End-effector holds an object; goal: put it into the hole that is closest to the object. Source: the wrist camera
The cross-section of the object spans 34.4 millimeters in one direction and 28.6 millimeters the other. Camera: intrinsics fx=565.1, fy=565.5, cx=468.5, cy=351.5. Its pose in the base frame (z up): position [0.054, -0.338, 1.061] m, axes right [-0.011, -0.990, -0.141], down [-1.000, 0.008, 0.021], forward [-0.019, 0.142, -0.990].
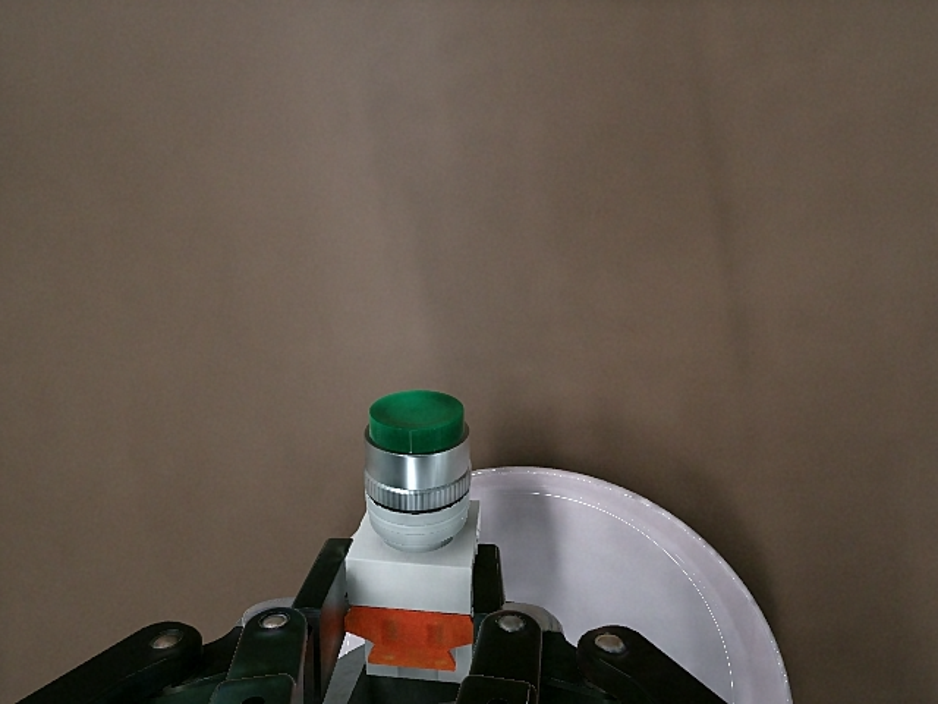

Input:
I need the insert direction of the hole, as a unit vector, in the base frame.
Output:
[-0.99, -0.16, 0.00]
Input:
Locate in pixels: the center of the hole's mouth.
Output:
(408, 679)
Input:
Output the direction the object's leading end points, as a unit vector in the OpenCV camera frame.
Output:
[-0.01, 0.94, 0.33]
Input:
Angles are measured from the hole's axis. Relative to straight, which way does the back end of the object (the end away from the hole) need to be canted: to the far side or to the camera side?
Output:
Far side
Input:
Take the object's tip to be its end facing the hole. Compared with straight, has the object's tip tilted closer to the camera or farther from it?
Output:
Farther from the camera.
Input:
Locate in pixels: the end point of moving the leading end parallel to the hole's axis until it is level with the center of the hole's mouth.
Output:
(427, 701)
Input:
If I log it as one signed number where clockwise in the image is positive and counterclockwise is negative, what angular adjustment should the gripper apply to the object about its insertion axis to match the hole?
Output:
-3°
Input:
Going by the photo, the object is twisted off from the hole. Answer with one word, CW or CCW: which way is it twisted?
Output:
CW
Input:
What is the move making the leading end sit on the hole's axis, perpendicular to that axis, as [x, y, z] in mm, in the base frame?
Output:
[-1.4, 8.9, -12.4]
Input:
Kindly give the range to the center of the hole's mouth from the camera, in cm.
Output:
20.7 cm
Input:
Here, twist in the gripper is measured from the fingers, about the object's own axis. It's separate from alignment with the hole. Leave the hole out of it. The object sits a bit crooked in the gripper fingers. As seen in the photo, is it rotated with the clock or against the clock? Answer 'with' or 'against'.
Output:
with
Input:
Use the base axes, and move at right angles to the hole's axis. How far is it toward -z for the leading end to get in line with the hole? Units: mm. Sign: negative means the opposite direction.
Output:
12
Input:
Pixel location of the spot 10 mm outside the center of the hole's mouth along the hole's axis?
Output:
(403, 647)
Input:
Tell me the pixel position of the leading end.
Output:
(421, 664)
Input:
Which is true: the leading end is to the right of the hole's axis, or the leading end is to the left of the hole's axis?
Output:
right
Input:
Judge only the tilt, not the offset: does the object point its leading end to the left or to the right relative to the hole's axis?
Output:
left
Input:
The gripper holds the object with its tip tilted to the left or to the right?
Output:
The tip is tilted to the left.
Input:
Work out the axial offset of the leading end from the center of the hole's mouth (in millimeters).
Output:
11 mm
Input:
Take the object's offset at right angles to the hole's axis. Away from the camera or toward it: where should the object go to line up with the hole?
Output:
Away from it
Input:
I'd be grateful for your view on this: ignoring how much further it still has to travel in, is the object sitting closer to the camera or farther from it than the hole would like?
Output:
closer
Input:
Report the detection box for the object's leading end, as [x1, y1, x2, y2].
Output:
[366, 645, 473, 684]
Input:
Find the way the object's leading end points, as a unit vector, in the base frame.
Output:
[-0.95, 0.07, -0.30]
